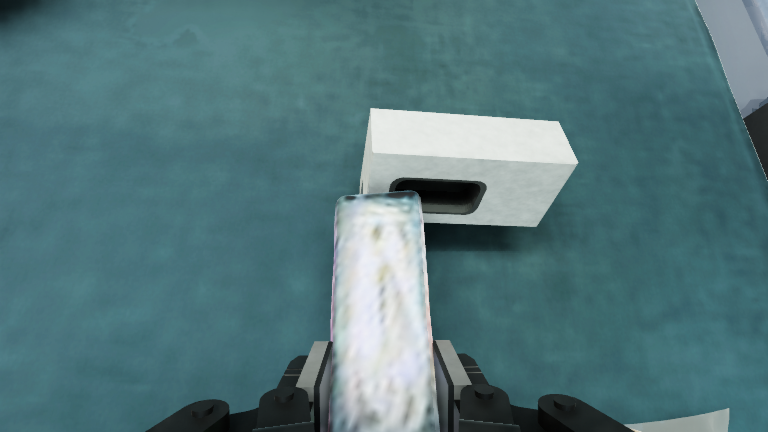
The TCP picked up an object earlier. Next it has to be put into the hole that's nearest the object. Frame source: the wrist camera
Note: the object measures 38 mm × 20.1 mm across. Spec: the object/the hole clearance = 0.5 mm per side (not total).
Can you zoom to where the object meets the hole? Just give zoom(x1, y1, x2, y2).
zoom(180, 42, 570, 432)
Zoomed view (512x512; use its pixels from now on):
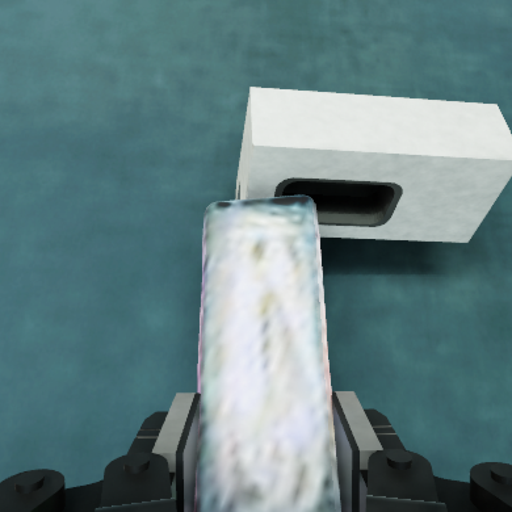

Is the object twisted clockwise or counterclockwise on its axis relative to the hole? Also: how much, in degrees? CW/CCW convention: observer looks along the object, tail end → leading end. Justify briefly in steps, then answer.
Across its leading end, its midline runs from (211, 214) to (310, 205)
Matched to the hole, that would run from (210, 207) to (309, 212)
So it's rolled about 13° counterclockwise
Final answer: counterclockwise, 13 degrees

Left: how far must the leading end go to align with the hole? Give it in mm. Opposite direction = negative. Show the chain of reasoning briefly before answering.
Leading end at (260, 210), hole at (335, 203)
Gap along the axis ≈ 1.4 mm
Pushed straight in, it lands at (260, 207)
Its miss has a component of 75.1 px left
Scale that way ≈ 2.86 px/mm
Offset = 75.1 / 2.86 = 26.3 mm
Final answer: -26.3

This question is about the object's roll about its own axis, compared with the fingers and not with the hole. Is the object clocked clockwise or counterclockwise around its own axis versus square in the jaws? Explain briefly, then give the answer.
Across its leading end, its midline runs from (211, 214) to (310, 205)
Square in the fingers, that would run from (210, 210) to (310, 209)
So it's rolled about 7° counterclockwise
Final answer: counterclockwise

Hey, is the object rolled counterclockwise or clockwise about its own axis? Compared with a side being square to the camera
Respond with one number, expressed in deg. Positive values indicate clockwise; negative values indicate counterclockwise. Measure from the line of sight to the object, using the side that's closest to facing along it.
-6

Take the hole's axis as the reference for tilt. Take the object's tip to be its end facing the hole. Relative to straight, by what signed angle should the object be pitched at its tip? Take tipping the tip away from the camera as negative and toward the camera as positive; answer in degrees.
-3°

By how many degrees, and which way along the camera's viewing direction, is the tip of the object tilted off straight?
3° toward the camera

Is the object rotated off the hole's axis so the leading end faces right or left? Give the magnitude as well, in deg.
right, 1 degree
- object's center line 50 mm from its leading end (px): (264, 343)
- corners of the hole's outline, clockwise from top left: (285, 179), (398, 185), (381, 224), (276, 220)
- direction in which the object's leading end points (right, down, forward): [-0.03, -0.81, 0.59]
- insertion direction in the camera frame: [-0.04, -0.78, 0.63]
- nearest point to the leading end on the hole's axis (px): (336, 206)
